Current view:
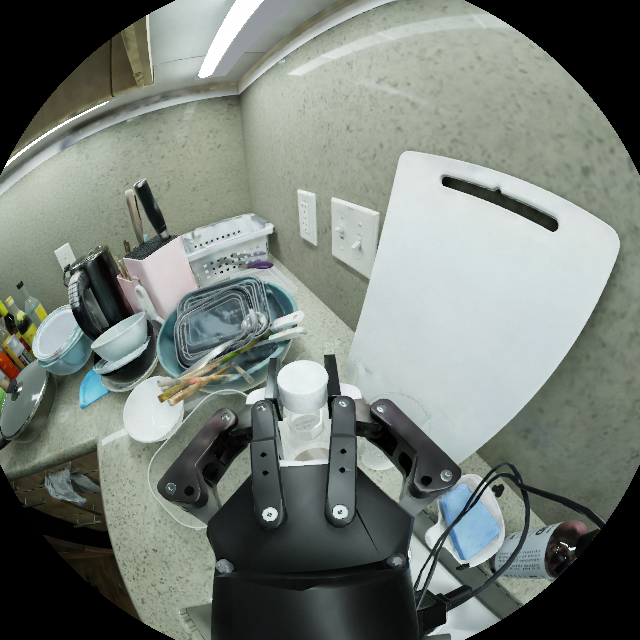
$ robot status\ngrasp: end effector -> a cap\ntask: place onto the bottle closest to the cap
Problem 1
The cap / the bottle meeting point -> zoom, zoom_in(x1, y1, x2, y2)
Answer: zoom_in(230, 360, 330, 460)
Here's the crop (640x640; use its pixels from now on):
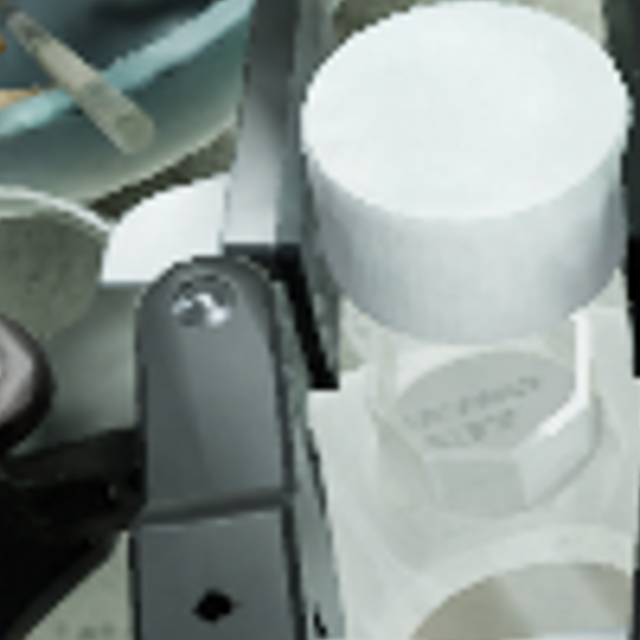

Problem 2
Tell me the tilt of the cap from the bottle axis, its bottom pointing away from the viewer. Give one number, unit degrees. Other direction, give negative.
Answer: -12

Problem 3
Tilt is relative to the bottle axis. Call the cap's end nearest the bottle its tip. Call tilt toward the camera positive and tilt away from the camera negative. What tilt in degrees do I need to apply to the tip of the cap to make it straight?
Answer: -12°

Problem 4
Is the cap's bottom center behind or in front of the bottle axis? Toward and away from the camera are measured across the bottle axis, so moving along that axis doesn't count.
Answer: behind

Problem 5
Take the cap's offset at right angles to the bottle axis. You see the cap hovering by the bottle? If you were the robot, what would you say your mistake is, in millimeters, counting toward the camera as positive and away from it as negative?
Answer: -6.2 mm

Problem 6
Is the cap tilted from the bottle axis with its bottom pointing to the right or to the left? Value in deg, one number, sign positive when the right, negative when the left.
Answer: -2
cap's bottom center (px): [475, 225]
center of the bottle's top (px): [478, 359]
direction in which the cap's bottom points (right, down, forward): [0.03, 0.87, 0.50]
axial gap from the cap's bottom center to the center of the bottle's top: 17.2 mm
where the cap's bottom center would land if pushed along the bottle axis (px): [488, 305]
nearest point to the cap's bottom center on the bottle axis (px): [463, 283]
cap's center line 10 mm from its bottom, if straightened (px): [467, 171]
